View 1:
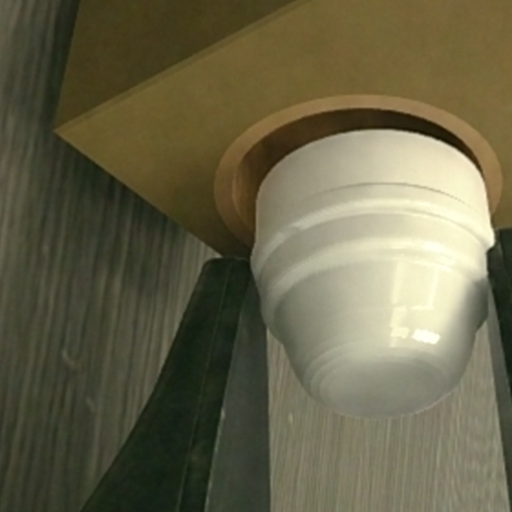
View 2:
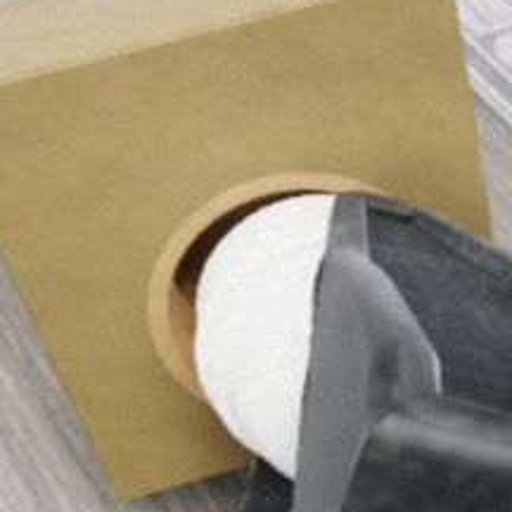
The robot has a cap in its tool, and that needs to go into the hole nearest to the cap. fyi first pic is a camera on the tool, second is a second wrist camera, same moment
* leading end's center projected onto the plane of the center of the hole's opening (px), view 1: (371, 200)
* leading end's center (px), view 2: (316, 300)
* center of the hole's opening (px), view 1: (358, 193)
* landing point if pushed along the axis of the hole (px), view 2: (315, 298)
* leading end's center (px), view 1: (371, 203)
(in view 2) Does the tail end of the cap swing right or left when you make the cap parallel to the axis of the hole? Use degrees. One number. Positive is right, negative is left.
-1
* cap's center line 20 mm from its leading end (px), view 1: (378, 321)
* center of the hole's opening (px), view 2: (299, 306)
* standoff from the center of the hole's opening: 0.5 mm
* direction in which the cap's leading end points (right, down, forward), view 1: [-0.06, -0.73, 0.69]
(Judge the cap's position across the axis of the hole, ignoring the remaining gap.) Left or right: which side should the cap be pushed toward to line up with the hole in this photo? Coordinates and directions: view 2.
left
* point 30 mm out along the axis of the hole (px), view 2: (329, 441)
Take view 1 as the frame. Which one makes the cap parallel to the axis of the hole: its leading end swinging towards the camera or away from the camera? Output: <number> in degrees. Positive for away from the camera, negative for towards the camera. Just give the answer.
1
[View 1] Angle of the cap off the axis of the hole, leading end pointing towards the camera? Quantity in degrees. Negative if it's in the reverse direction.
1
